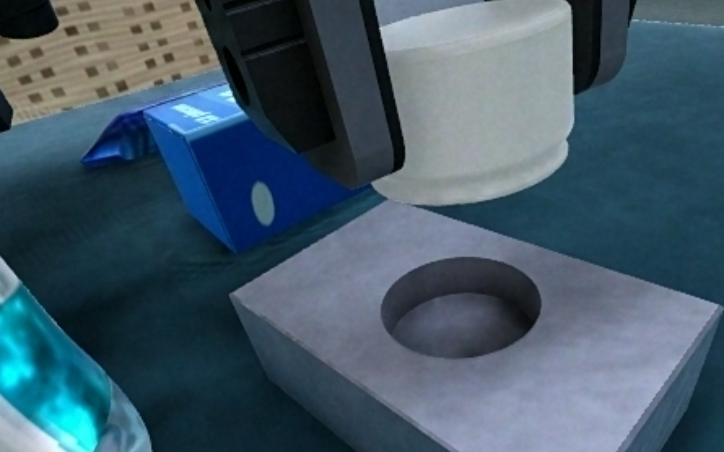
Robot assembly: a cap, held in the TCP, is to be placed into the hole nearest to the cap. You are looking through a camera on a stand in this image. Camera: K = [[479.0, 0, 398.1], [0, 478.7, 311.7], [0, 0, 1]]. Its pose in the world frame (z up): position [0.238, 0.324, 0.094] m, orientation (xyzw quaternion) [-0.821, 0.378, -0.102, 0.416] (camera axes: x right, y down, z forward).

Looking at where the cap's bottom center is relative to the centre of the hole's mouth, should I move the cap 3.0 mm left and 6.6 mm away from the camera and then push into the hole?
Not yet. Tilt the cap's top 2.6° right, pivoting on its bottom. Then make that move, and push it straight in.
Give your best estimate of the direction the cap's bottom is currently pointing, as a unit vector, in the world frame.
[0.01, -0.05, -1.00]
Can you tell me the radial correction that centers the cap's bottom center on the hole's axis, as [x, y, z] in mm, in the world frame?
[3.0, 6.6, 0.0]
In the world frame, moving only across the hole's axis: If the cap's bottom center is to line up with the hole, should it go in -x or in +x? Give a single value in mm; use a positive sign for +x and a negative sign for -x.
3.0
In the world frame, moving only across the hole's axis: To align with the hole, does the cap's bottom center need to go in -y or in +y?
+y
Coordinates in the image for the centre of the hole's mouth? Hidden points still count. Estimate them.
(458,301)
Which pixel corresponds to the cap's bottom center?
(465,161)
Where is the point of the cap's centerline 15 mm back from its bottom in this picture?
(453,54)
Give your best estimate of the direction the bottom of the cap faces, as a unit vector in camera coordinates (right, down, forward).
[0.19, 0.77, 0.60]
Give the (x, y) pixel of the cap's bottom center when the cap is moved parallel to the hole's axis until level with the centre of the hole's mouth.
(475,321)
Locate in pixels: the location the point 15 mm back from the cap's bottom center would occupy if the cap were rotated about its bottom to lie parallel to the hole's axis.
(458,54)
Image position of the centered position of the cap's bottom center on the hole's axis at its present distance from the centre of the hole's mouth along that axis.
(445,147)
